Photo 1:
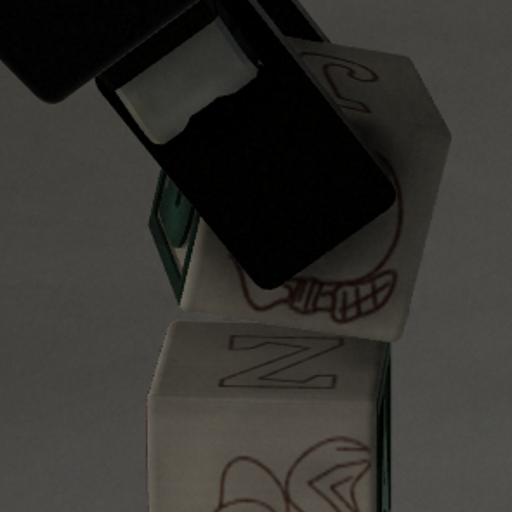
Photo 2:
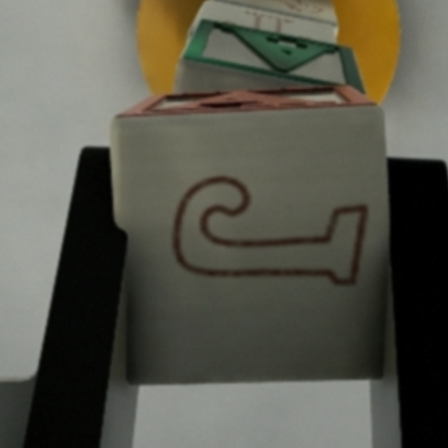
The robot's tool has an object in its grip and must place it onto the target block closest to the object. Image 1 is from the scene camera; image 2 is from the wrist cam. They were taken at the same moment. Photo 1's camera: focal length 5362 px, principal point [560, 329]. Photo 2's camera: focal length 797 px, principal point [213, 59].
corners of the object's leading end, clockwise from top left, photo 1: [145, 227], [361, 260], [402, 347], [177, 313]

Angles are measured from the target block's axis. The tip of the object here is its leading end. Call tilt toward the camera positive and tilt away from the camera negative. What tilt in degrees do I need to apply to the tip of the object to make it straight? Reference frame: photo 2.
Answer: +13.1°

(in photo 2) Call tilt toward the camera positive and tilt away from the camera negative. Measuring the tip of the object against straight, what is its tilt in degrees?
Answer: -13.1°
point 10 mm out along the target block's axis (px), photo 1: [269, 288]
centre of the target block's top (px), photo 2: [254, 166]
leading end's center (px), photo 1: [271, 286]
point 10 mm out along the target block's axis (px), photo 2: [252, 192]

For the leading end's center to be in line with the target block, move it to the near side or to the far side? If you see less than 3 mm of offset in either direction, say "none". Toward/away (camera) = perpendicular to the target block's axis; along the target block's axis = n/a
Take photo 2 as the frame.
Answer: none
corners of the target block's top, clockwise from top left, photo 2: [177, 56], [371, 94], [328, 269], [147, 232]

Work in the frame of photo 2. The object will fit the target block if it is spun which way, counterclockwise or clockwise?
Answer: clockwise
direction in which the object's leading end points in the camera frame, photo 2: [0.06, -0.04, 1.00]
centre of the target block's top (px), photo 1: [270, 359]
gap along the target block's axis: 10.5 mm
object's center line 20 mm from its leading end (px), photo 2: [253, 226]
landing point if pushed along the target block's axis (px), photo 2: [257, 164]
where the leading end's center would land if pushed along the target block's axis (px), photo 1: [272, 360]

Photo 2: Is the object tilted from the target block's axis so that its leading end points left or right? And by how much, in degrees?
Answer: 0.4 degrees left

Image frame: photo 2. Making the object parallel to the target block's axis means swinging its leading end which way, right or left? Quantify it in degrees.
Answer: 0.4 degrees right
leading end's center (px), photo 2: [255, 192]

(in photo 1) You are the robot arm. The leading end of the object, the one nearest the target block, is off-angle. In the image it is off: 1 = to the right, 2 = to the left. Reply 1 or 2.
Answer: 2

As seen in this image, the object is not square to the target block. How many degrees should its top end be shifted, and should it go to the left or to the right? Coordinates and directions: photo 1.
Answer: 13.1 degrees, to the left
